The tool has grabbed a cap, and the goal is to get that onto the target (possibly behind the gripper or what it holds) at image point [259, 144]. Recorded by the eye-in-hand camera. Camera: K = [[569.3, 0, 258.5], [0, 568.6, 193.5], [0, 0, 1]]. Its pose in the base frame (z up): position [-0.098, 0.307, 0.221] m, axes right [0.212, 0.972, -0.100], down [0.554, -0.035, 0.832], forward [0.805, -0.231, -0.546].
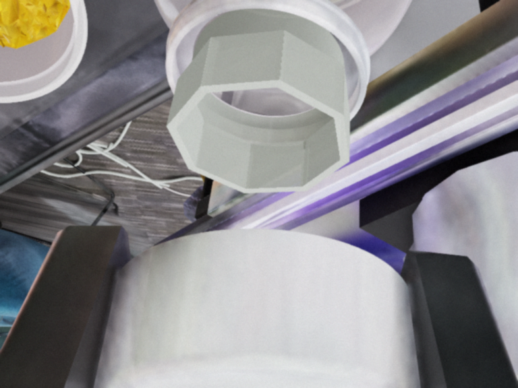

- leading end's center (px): x=261, y=308
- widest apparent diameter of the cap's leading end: 299 px
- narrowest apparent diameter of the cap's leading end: 135 px
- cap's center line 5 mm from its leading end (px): x=259, y=349
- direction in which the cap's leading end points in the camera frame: [0.03, -0.80, 0.60]
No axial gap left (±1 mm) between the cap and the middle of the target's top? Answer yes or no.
no
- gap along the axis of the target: 2.98 cm
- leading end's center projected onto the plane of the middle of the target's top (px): x=281, y=117
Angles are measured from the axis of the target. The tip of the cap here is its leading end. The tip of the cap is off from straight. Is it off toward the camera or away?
away
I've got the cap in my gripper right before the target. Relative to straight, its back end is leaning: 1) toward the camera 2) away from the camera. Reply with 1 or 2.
1
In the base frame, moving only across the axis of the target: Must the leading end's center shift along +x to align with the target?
yes
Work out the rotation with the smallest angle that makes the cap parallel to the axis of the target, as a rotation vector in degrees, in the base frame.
[5, 3, 0]
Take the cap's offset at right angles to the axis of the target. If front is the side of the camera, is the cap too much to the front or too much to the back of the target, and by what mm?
Too much to the front, 7.0 mm.
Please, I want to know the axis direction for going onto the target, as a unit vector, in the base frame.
[0.00, 0.00, -1.00]
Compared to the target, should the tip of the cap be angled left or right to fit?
Right.
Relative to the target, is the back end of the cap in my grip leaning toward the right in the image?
Yes
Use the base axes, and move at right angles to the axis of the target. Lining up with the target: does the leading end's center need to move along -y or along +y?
-y
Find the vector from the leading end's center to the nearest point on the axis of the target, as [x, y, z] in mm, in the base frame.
[6.0, -4.6, 0.0]
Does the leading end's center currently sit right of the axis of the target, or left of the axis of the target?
right
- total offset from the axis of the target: 0.75 cm
